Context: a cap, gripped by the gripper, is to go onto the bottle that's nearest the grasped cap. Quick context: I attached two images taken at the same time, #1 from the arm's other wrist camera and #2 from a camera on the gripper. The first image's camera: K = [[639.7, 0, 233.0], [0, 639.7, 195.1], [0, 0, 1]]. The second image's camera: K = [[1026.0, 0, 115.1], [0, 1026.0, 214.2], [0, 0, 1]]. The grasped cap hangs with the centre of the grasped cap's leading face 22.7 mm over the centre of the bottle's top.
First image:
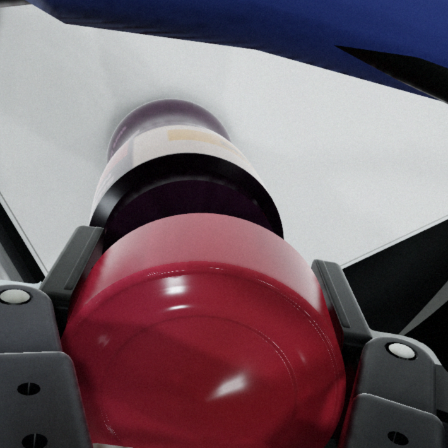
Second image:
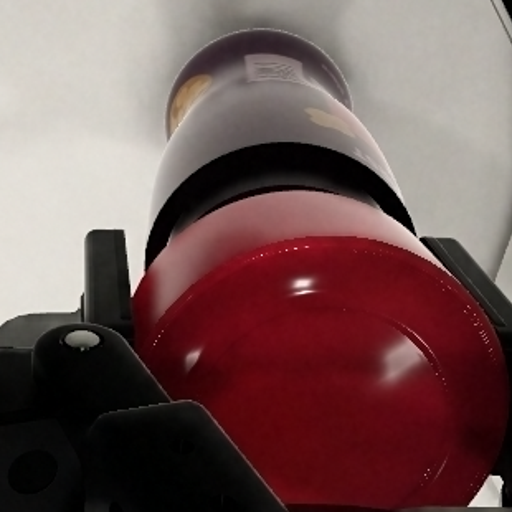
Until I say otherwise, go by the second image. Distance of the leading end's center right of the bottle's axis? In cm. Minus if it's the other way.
-0.1
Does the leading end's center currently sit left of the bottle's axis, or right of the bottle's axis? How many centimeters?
0.1 cm left
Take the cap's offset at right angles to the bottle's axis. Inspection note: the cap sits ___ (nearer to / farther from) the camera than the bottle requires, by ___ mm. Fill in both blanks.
Nearer to, 3 mm
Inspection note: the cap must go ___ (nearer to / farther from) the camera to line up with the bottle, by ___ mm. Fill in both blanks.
Farther from, 3 mm
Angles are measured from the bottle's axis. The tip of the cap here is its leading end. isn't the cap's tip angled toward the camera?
no
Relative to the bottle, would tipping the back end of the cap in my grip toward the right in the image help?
No
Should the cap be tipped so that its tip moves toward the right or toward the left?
Its tip should move toward the right.
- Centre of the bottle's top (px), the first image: [190, 267]
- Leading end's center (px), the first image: [202, 327]
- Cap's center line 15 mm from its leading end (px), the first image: [200, 373]
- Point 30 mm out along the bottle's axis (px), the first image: [201, 330]
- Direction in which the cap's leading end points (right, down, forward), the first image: [-0.02, -0.35, 0.93]
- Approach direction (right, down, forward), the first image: [-0.13, -0.29, 0.95]
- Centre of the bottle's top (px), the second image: [284, 300]
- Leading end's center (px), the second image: [288, 350]
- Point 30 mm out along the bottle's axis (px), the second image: [298, 396]
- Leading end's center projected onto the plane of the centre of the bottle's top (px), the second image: [278, 283]
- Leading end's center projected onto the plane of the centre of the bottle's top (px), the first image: [193, 280]
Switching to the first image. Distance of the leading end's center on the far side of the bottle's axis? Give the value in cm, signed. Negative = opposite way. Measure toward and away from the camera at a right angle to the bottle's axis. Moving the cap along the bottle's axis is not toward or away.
0.3
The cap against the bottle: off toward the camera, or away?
away
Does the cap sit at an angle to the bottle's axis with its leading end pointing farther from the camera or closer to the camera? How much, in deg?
3.0 degrees closer
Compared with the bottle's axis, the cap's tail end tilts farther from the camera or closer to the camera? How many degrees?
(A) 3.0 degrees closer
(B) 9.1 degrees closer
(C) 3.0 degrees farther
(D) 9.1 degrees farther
C
